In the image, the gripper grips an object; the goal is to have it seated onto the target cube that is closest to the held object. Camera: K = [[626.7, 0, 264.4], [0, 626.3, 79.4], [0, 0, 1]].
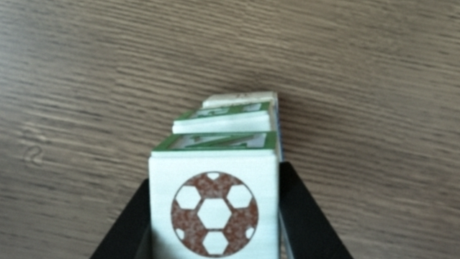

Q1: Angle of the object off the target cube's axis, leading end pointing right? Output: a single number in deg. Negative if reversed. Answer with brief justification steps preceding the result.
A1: Leading end at (226, 184)
20 mm back along its center line: (218, 203)
If it were straight, that would be at (220, 203)
The difference has a component of 1.6 px left
At about 4.09 px/mm, that's 1.6 / 4.09 = 0.4 mm
Its back end leans asin(0.4 / 20) = 1° that way, so its leading end points right
Answer: 1
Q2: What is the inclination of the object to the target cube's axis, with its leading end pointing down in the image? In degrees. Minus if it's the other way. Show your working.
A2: Leading end at (226, 184)
20 mm back along its center line: (218, 203)
If it were straight, that would be at (220, 203)
The difference has a component of 0.2 px down in the image
At about 4.03 px/mm, that's 0.2 / 4.03 = 0.0 mm
Its back end leans asin(0.0 / 20) = 0° that way
Answer: 0
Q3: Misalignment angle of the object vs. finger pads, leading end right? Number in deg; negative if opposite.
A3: 0
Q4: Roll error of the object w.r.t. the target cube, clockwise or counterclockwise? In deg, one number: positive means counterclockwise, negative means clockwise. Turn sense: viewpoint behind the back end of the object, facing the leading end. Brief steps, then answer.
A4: Across its leading end, its midline runs from (173, 185) to (280, 183)
Matched to the target cube, that would run from (173, 190) to (280, 178)
So it's rolled about 5° clockwise
Answer: -5
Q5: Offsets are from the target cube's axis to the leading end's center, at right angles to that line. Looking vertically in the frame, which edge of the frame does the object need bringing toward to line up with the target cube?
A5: The top edge
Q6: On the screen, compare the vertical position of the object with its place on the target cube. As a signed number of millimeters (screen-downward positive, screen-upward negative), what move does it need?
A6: -2.8 mm
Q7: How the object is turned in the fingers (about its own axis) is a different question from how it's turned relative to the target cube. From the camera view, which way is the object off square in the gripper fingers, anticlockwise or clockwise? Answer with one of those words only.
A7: clockwise
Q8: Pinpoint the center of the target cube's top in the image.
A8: (226, 164)
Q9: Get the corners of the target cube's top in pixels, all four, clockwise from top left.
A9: (170, 121), (270, 109), (282, 208), (183, 219)
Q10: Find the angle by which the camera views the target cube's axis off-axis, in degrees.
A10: 12°
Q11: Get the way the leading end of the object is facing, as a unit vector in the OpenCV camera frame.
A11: [0.04, -0.06, 1.00]
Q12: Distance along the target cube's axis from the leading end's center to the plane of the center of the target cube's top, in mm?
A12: Unclear when looking along the axis: about 11 to 31 mm. A side view would settle it.
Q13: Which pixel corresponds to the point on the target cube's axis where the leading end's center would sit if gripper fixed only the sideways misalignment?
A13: (222, 174)
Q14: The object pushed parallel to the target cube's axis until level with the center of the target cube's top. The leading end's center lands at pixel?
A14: (230, 174)
